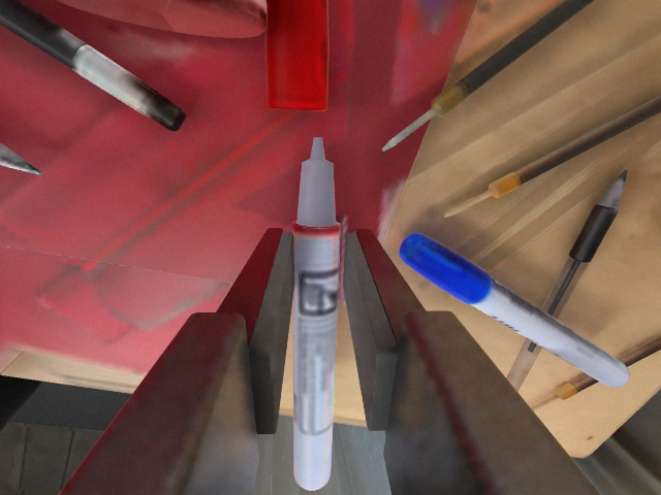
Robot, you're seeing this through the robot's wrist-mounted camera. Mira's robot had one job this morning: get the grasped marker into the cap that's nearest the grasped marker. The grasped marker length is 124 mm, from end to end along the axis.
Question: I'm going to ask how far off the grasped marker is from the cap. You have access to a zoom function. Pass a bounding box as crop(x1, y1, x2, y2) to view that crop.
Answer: crop(210, 60, 420, 270)
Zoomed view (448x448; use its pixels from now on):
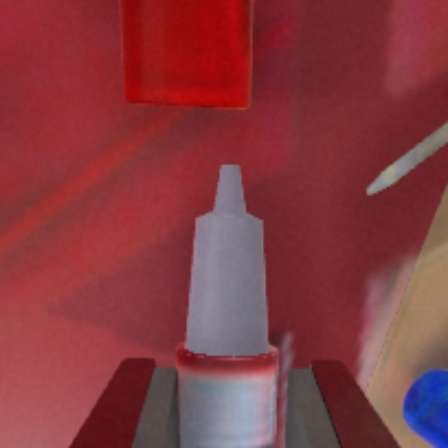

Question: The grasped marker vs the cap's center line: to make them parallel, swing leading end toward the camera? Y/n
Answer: yes

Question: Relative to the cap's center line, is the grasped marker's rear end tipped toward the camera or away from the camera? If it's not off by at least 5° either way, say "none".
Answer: toward

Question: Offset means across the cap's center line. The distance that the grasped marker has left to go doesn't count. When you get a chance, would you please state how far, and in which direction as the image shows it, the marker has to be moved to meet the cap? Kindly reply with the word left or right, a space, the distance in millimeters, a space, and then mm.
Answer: left 6 mm

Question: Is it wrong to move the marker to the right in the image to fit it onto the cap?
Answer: Yes

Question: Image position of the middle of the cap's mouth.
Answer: (187, 106)

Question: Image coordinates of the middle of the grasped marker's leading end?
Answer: (230, 165)

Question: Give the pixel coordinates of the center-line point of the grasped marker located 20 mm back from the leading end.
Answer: (226, 317)

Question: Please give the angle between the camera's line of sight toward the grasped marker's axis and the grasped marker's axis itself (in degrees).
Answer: 85.6°

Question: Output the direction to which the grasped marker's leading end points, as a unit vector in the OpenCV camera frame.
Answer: [0.04, -0.96, -0.27]

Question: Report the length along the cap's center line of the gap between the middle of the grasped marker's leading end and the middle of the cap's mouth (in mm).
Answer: 7 mm

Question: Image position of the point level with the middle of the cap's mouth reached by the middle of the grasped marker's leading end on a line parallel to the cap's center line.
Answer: (232, 108)
